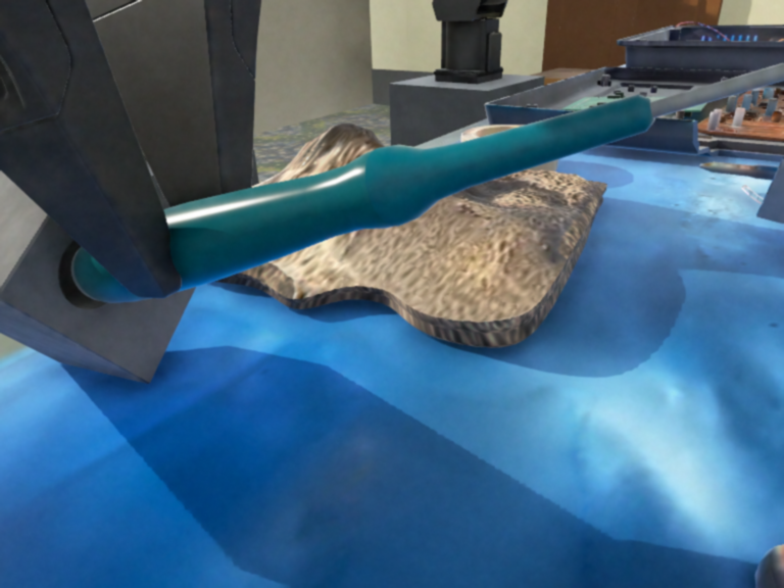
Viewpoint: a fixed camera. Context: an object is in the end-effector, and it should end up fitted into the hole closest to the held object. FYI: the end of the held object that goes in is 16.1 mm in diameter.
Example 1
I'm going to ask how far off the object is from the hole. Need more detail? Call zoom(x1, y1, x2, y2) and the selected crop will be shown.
zoom(10, 30, 410, 430)
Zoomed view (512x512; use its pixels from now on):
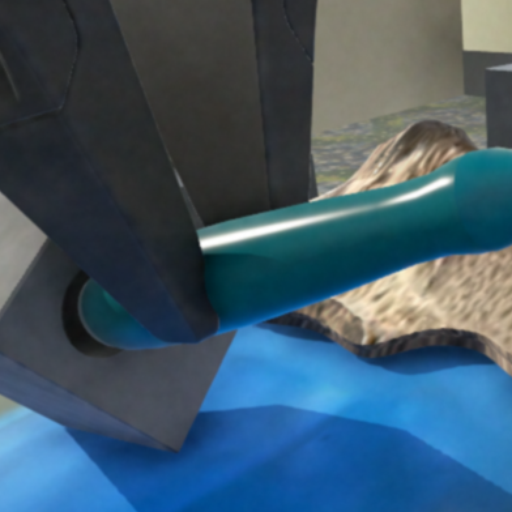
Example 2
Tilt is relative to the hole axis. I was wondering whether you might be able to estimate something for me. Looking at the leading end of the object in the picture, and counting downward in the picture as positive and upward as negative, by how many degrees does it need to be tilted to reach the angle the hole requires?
-13°
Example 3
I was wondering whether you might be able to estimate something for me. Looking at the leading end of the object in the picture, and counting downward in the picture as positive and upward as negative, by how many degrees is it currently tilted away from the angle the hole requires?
+13°
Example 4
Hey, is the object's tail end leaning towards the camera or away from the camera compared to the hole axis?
Towards
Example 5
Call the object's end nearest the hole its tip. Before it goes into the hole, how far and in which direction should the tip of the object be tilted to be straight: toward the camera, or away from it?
18° toward the camera
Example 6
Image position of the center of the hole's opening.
(106, 309)
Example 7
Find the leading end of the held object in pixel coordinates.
(112, 310)
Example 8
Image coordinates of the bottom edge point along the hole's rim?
(96, 358)
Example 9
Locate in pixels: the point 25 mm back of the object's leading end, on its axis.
(194, 286)
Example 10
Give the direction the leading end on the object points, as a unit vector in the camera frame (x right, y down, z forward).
[-0.81, 0.13, 0.57]
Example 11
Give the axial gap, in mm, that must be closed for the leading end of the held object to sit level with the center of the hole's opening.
1.8 mm
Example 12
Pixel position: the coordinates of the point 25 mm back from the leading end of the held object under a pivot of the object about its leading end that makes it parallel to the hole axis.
(229, 330)
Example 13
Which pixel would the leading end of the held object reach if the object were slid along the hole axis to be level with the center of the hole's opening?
(105, 309)
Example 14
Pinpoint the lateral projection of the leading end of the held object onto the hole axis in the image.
(113, 310)
